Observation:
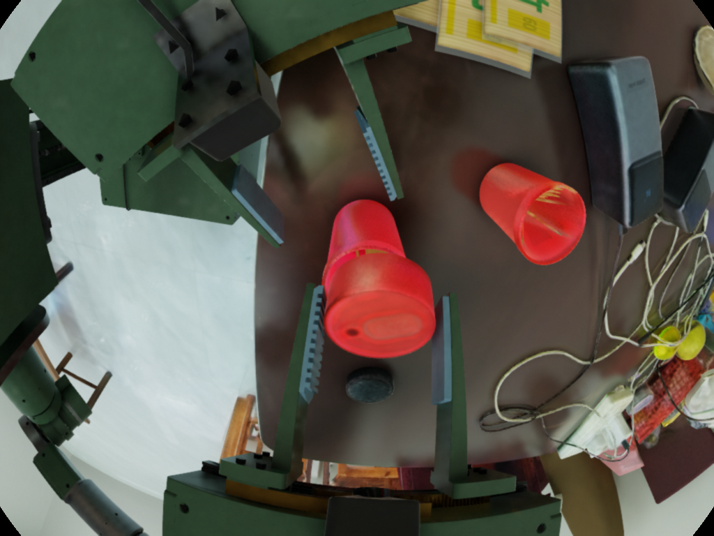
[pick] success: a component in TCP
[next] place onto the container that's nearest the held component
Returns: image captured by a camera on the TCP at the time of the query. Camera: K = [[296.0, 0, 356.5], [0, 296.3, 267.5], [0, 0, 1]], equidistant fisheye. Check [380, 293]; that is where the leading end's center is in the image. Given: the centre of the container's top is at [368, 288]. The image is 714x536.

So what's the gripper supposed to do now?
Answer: Tilt the component's rear end 6° right and 10° to the near side, pivoting on its leading end. Shift the component 6 mm left. Then push it straight on.

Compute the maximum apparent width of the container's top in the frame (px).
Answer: 92 px

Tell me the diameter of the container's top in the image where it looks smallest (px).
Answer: 77 px

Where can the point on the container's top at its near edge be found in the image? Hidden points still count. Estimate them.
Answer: [363, 246]

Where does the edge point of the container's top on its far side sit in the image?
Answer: [371, 323]

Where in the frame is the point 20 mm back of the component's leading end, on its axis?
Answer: [379, 325]

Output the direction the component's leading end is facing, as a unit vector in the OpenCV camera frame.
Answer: [0.08, -0.66, 0.75]

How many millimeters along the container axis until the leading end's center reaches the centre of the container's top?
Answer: 5 mm

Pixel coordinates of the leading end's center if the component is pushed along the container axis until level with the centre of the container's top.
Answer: [379, 287]

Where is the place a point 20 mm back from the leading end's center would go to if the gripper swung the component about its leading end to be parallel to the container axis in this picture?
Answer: [383, 319]

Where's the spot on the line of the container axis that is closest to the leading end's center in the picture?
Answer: [368, 294]

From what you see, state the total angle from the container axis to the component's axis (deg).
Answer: 11°
